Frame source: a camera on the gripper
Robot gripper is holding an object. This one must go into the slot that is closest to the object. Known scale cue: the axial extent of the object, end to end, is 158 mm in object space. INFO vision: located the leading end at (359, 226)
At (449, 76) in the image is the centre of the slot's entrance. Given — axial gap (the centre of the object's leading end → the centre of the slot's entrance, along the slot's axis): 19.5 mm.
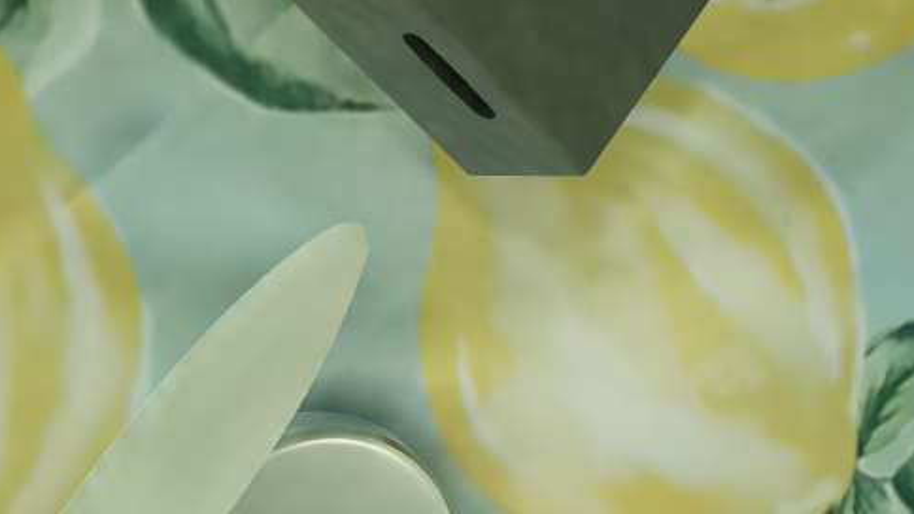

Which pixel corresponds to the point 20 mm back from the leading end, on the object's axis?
(242, 382)
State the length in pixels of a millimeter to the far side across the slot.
3.6
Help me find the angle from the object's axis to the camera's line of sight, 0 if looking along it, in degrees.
63
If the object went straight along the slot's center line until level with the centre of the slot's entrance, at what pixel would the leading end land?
(470, 79)
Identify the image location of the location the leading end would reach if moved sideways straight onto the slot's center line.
(339, 221)
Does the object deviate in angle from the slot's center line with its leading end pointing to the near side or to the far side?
Far side
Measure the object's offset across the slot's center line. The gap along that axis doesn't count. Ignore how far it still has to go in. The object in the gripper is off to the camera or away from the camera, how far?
To the camera, 3.0 mm.
